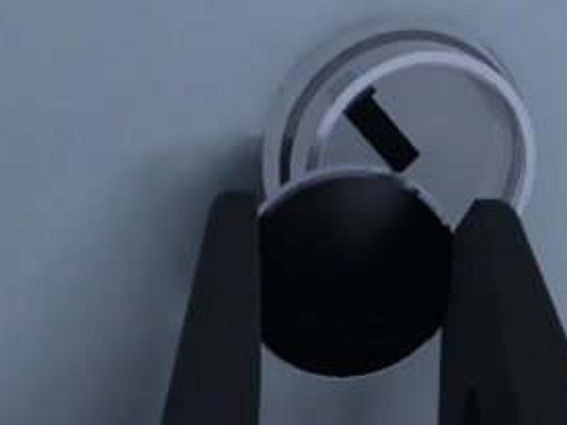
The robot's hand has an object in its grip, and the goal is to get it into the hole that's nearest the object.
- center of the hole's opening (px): [424, 172]
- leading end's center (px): [345, 263]
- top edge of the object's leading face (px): [344, 159]
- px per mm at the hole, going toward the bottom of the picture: 9.4
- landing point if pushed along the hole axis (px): [301, 216]
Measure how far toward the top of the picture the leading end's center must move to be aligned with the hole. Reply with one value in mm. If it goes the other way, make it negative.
3
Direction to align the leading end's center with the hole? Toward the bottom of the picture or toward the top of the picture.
up
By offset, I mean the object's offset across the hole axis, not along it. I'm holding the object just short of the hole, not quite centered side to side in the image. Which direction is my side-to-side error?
Leftward.
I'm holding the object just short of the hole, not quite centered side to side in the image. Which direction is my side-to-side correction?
Rightward.
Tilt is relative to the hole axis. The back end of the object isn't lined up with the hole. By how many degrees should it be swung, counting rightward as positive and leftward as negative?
+12°
